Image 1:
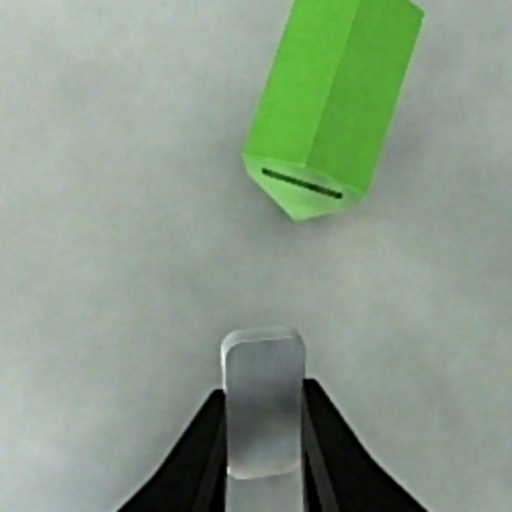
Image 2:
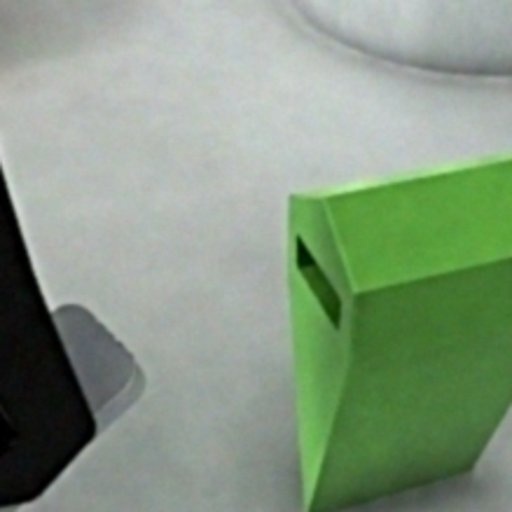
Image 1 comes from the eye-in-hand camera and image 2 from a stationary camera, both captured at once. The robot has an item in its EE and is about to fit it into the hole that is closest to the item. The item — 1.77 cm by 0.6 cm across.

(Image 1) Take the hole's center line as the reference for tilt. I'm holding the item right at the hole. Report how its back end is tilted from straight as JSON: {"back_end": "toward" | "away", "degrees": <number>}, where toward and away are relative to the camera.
{"back_end": "away", "degrees": 23.4}
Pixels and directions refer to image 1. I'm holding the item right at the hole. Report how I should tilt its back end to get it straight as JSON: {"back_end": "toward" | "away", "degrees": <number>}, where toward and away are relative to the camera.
{"back_end": "toward", "degrees": 23.4}
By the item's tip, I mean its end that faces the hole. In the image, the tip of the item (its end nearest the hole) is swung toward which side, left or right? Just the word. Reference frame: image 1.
left
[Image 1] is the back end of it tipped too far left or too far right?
right
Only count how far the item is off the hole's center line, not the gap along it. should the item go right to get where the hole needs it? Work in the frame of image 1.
no
